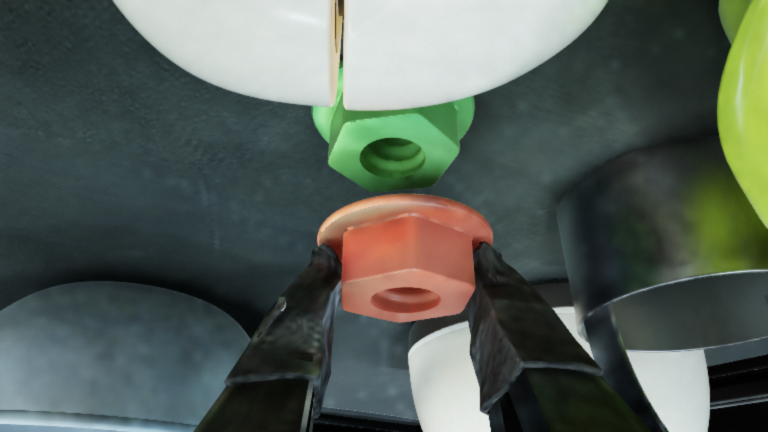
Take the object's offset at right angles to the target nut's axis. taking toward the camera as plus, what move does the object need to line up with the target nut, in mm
+7.7 mm
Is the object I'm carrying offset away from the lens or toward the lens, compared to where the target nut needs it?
It's offset away from the lens.
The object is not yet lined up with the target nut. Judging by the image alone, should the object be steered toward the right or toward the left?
Toward the left
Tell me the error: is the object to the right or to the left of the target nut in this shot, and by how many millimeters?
To the right, 2.3 millimeters
